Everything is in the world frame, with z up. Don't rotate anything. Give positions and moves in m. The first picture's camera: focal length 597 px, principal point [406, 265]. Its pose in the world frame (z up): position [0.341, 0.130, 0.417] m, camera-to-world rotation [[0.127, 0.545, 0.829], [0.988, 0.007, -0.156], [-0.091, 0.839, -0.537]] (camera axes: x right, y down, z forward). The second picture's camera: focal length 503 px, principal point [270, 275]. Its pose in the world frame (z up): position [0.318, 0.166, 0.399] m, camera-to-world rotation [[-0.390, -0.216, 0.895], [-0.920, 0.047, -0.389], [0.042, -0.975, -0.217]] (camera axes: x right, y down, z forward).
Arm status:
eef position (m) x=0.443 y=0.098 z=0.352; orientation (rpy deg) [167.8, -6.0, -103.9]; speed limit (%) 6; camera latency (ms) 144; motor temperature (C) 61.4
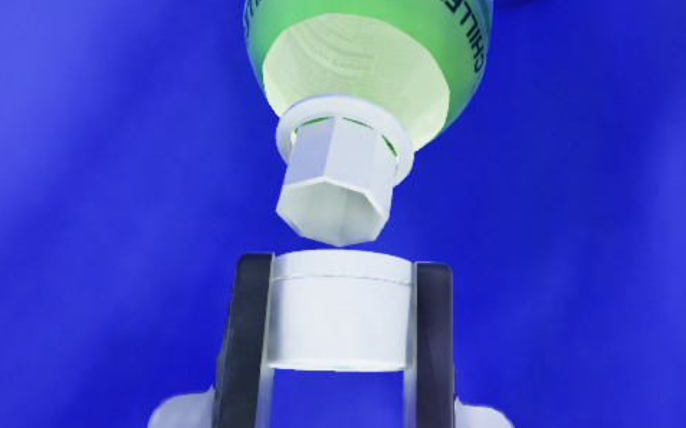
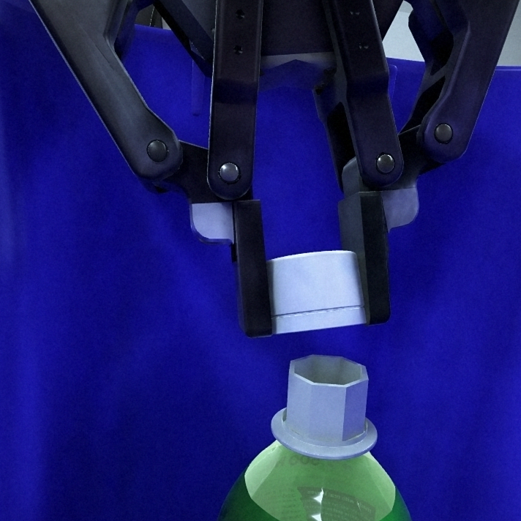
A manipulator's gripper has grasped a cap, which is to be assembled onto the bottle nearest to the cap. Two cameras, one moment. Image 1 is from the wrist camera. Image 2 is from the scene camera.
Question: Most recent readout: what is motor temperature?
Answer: 61.4 C
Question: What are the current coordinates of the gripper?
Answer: x=0.443 y=0.098 z=0.352
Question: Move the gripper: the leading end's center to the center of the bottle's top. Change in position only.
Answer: x=-0.001 y=-0.005 z=-0.013
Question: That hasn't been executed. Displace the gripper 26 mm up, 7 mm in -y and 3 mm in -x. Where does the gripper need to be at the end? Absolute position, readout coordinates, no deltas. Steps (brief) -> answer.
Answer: Now at x=0.443 y=0.098 z=0.352
Move by x=-0.003 y=-0.007 z=0.026
x: 0.443 - 0.003 = 0.440
y: 0.098 - 0.007 = 0.091
z: 0.352 + 0.026 = 0.378
Answer: x=0.440 y=0.091 z=0.378
